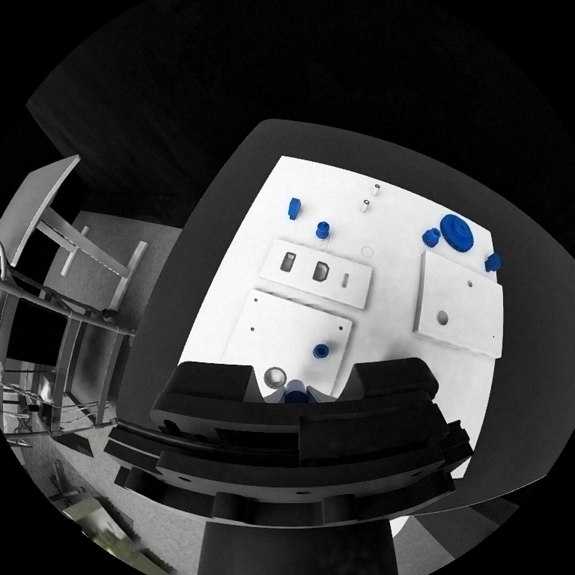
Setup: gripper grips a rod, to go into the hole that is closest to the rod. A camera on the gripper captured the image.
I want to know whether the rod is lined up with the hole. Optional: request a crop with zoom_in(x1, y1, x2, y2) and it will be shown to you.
zoom_in(250, 340, 350, 440)
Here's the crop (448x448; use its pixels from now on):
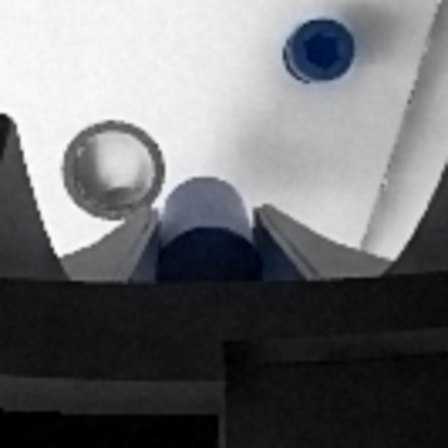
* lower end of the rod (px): [204, 215]
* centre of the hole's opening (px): [113, 170]
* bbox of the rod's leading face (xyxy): [162, 176, 245, 254]
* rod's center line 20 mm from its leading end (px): [205, 236]
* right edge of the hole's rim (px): [154, 171]
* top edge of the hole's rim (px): [113, 131]
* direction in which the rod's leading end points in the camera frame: [0.02, 0.26, 0.97]
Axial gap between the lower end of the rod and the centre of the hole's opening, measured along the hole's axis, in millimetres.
Hard to tell from nearly end-on: about 9 to 31 mm. A side view would settle it.
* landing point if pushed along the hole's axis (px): [203, 206]
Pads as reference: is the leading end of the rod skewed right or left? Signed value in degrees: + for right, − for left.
0
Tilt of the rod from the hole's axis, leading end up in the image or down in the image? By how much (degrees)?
up, 5°
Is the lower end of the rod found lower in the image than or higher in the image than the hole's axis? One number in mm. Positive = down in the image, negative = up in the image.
8
